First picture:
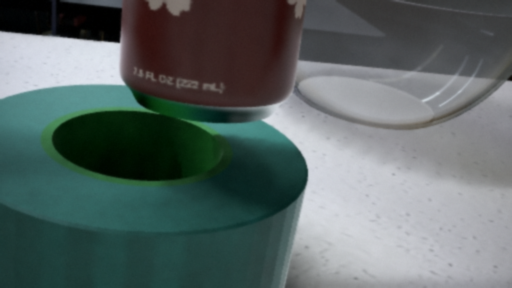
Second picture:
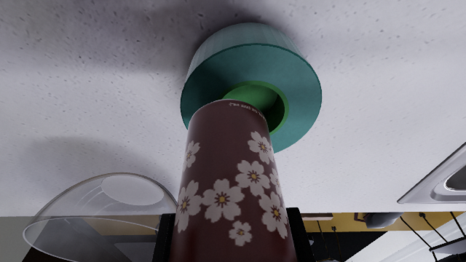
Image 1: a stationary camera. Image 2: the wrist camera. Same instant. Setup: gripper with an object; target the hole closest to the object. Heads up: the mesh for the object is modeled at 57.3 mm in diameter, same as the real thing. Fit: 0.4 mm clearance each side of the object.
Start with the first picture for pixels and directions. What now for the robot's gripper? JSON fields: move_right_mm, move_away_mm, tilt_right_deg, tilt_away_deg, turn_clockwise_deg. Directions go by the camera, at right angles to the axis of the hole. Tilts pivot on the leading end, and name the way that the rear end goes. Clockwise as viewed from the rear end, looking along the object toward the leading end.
{"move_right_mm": -20.4, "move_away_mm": 4.5, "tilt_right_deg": 2, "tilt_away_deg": -5, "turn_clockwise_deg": 0}
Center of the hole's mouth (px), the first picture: x=139, y=141
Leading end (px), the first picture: x=205, y=103
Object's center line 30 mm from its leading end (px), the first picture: x=213, y=12
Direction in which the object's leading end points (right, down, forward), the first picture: [-0.12, 0.94, 0.31]
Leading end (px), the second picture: x=227, y=122
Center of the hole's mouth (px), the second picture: x=250, y=114
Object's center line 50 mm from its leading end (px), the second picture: x=230, y=182
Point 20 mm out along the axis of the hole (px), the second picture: x=252, y=130
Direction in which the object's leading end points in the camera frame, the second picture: [-0.04, -0.75, 0.66]
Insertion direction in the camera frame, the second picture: [-0.02, -0.68, 0.73]
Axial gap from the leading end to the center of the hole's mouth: 18.6 mm
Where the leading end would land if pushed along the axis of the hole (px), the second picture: x=227, y=107
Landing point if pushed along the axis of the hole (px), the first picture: x=198, y=154
